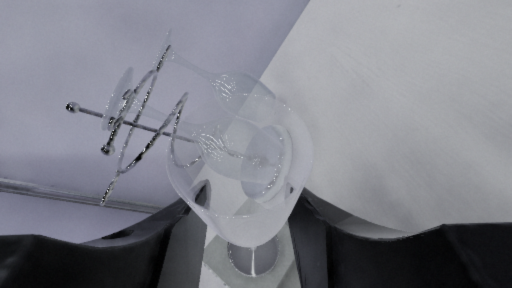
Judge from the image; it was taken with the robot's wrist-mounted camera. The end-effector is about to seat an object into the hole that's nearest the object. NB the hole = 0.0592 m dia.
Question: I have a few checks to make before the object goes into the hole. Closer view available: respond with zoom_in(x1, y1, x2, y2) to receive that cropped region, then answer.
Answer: zoom_in(130, 68, 350, 288)
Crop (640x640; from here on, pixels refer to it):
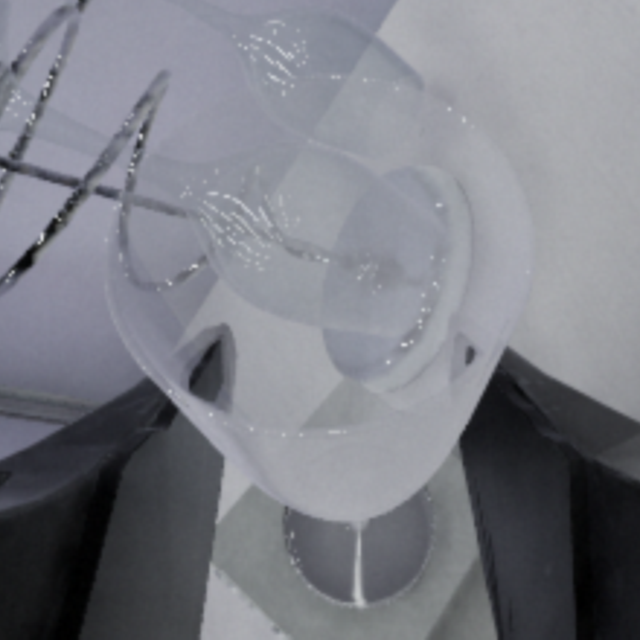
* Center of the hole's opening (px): (359, 517)
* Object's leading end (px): (360, 523)
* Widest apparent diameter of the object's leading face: 161 px
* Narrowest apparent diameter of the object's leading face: 148 px
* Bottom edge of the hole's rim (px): (358, 603)
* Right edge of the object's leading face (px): (434, 523)
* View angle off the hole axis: 14°
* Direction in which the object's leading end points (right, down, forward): [0.02, 0.56, 0.83]
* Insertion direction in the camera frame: [-0.06, 0.61, 0.79]
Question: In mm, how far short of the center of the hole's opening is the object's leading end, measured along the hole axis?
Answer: Hard to tell when looking along the axis: probably 0 to 15 mm. A look from the side would settle it.
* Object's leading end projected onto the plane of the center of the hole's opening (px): (359, 527)
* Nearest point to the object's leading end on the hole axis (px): (359, 513)
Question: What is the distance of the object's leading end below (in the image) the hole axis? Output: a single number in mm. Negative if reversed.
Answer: +3.7
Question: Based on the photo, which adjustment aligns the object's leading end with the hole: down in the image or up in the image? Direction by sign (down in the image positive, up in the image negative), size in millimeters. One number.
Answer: -3.7
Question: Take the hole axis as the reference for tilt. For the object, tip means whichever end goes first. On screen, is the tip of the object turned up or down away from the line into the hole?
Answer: up
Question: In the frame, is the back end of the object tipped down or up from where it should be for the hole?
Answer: down
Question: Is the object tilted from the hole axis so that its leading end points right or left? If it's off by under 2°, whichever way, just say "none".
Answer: Right
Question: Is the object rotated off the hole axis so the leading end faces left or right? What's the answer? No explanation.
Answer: Right
